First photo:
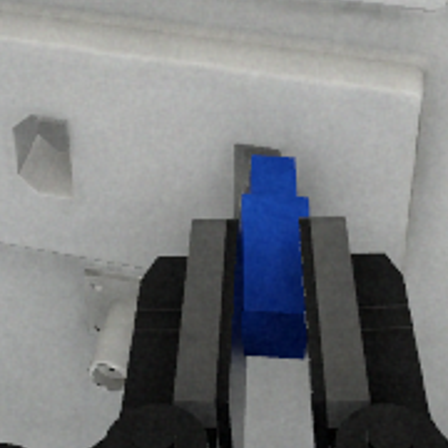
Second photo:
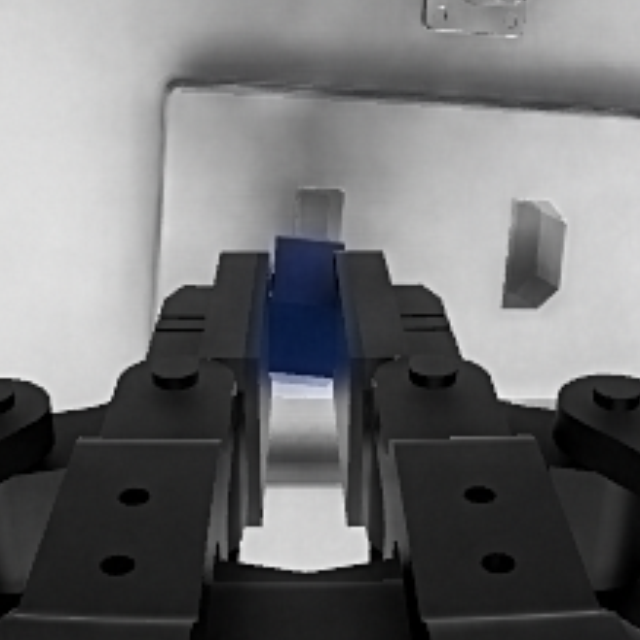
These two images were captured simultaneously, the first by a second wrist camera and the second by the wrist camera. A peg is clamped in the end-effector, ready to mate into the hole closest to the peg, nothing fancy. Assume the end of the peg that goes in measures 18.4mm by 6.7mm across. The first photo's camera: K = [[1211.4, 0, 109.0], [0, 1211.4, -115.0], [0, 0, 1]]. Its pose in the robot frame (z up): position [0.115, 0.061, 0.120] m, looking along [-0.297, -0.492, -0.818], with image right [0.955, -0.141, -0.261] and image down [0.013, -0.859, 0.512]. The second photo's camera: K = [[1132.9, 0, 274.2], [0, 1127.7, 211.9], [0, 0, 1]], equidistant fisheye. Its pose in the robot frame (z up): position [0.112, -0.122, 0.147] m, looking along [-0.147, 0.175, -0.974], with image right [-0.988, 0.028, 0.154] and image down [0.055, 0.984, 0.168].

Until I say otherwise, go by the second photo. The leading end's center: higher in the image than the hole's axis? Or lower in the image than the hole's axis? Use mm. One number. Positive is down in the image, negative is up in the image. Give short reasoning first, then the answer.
Leading end at (301, 295), hole at (316, 249)
Gap along the axis ≈ 7.2 mm
Pushed straight in, it lands at (293, 284)
Its miss has a component of 34.9 px down in the image
Scale that way ≈ 6.13 px/mm
Offset = 34.9 / 6.13 = 5.7 mm
Answer: 5.7
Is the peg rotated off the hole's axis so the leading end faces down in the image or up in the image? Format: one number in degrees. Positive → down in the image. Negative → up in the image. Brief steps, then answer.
Leading end at (301, 295)
20 mm back along its center line: (302, 328)
If it were straight, that would be at (327, 330)
The difference has a component of 2.0 px up in the image
At about 7.05 px/mm, that's 2.0 / 7.05 = 0.3 mm
Its back end leans asin(0.3 / 20) = 1° that way, so its leading end points down in the image
Answer: 1
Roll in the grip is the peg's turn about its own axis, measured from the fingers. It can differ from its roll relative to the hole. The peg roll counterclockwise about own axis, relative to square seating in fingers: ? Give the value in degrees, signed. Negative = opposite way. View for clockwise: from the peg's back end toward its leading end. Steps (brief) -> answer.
Across its leading end, its midline runs from (280, 293) to (323, 297)
Square in the fingers, that would run from (279, 295) to (323, 295)
So it's rolled about 7° clockwise
Answer: -7
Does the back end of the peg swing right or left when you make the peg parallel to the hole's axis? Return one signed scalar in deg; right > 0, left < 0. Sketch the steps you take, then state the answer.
Leading end at (301, 295)
20 mm back along its center line: (302, 328)
If it were straight, that would be at (327, 330)
The difference has a component of 25.1 px left
At about 7.25 px/mm, that's 25.1 / 7.25 = 3.5 mm
Its back end leans asin(3.5 / 20) = 10° that way, so its leading end points right
Answer: 10
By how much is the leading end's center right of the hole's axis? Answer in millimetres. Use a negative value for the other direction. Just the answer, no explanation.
-3.6
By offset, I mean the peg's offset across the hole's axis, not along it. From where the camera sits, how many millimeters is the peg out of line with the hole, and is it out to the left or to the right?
3.6 mm, to the left
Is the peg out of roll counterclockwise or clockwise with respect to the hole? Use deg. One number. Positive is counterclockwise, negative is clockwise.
-2
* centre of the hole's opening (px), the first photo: (256, 190)
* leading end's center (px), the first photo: (269, 199)
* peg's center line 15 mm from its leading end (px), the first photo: (272, 274)
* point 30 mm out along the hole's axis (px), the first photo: (223, 337)
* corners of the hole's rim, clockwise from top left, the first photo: (234, 143), (280, 150), (277, 235), (233, 228)
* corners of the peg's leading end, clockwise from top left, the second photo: (286, 234), (330, 238), (317, 355), (273, 350)
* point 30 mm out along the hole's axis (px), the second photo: (359, 293)
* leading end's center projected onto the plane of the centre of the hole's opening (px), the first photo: (276, 167)
